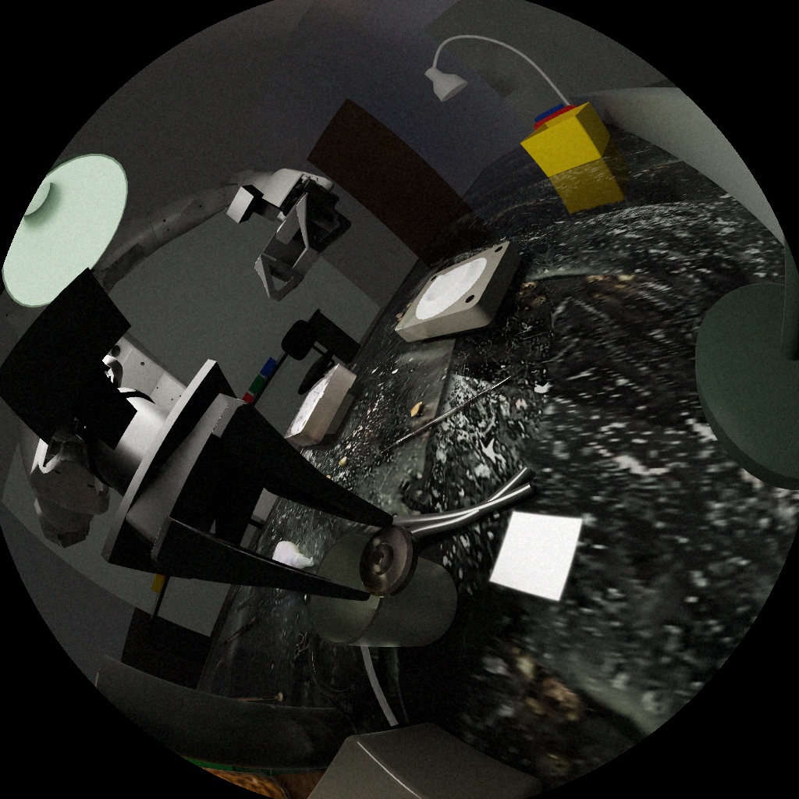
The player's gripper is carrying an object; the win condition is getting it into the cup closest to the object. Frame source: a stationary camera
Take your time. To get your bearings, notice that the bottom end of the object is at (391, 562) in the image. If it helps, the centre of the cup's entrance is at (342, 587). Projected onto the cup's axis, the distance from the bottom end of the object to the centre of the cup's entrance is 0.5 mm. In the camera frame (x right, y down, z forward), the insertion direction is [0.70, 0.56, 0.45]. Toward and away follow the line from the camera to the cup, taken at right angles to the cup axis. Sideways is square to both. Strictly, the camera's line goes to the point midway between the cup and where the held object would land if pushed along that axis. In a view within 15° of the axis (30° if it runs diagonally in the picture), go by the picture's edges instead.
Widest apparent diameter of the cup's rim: 109 px
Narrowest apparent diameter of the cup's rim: 67 px
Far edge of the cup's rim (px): (316, 575)
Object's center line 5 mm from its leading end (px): (382, 559)
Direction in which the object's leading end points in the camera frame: [0.71, 0.55, 0.44]
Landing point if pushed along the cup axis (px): (392, 562)
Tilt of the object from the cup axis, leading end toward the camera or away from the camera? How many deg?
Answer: 0.9° toward
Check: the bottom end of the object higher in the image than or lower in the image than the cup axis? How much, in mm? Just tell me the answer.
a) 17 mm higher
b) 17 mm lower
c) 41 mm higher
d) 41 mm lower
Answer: a
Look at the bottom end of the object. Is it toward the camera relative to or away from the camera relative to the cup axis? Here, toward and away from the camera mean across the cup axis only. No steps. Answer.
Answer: Toward
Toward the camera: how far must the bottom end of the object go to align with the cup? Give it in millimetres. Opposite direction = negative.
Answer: -29
